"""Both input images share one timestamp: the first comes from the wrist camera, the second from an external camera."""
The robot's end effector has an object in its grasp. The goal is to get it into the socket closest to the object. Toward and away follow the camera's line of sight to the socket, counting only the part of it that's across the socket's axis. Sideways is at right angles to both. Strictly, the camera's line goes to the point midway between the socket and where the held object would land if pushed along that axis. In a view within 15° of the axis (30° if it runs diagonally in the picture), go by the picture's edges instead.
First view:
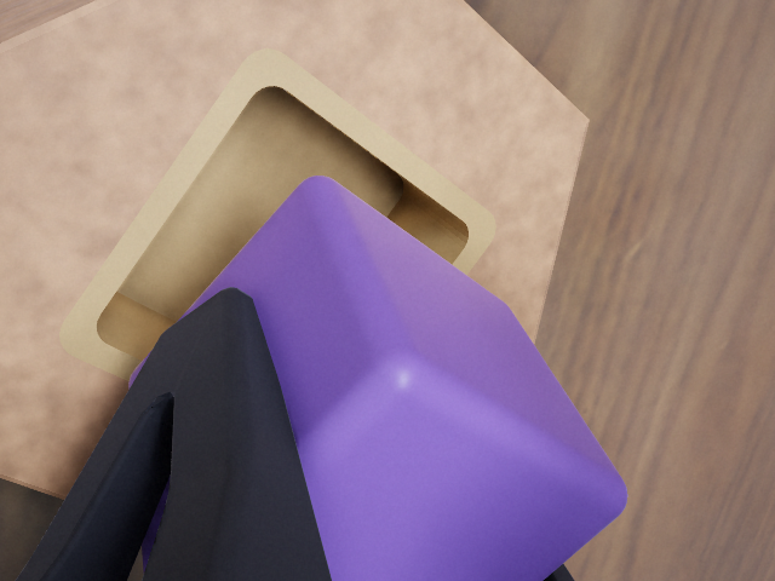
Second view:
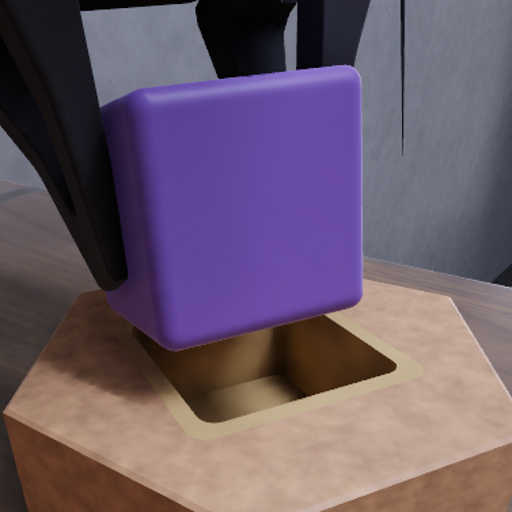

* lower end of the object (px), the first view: (324,337)
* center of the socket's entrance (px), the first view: (295,279)
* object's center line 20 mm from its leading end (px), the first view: (358,431)
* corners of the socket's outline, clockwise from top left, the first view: (266,75), (476,231), (319,443), (86,334)
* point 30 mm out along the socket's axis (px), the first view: (373,375)
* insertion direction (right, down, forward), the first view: [-0.40, -0.40, 0.82]
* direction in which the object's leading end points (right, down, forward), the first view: [-0.27, -0.56, 0.78]
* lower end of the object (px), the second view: (224,309)
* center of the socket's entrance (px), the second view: (253,345)
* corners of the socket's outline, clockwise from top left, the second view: (126,326), (287,289), (404,368), (204,427)
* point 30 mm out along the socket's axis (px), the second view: (257,206)
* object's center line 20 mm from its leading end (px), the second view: (214,212)
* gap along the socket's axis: 8.1 mm
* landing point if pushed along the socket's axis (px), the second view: (224,343)
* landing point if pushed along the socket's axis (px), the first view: (306,314)

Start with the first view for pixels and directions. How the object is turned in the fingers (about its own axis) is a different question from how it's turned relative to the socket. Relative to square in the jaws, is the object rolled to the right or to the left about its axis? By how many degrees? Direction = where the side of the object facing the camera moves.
1 degree left

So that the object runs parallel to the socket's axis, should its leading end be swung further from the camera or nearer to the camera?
further

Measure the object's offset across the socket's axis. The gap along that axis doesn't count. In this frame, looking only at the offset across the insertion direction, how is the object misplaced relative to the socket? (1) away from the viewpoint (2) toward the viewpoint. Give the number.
1

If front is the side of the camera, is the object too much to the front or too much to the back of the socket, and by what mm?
Too much to the back, 6.0 mm.

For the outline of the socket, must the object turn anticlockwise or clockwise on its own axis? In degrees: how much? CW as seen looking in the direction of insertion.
1 degree anticlockwise

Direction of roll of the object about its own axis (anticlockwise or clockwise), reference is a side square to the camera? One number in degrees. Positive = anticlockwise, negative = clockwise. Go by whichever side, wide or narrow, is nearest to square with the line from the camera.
+33

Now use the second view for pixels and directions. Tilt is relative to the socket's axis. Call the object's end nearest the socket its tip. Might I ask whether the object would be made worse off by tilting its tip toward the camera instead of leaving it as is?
Yes

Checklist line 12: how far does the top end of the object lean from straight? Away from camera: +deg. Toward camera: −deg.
10°
